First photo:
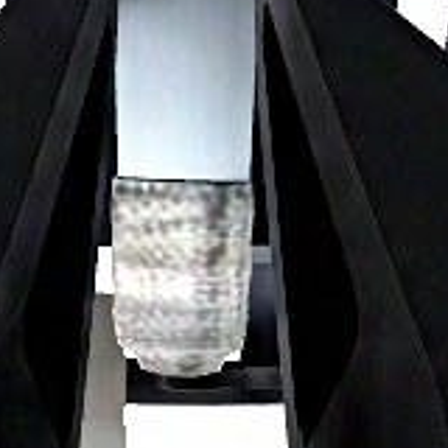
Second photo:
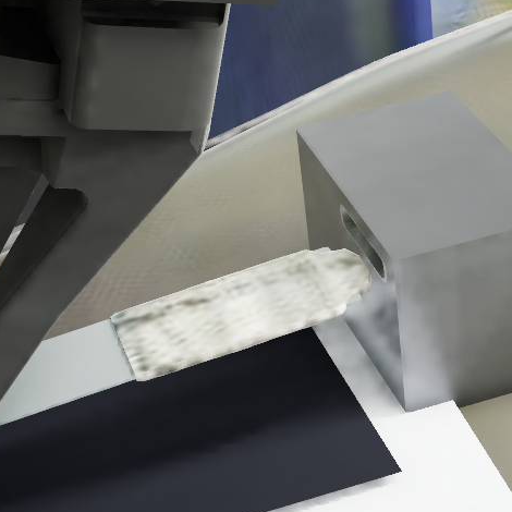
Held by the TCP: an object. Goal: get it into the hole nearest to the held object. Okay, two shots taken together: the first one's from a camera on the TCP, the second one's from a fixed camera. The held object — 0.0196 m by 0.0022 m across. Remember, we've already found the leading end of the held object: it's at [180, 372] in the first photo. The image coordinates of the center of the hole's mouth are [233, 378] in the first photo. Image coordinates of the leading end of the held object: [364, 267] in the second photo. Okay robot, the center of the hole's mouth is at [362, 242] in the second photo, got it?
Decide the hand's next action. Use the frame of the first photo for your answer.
Tilt the object's tail end 4° towards the camera, pivoting on its leading end. Roll it 3° counterclockwise, as seen from its tail end. Move the object 8 mm right and 1 mm away from the camera. Then push it straight in.
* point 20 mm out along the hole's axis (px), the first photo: [239, 308]
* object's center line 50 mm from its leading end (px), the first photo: [182, 143]
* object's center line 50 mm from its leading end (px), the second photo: [87, 360]
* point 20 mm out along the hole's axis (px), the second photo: [255, 270]
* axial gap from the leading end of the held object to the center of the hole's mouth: 3 mm
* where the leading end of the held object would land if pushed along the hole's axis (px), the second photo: [378, 263]
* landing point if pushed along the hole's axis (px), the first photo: [179, 380]
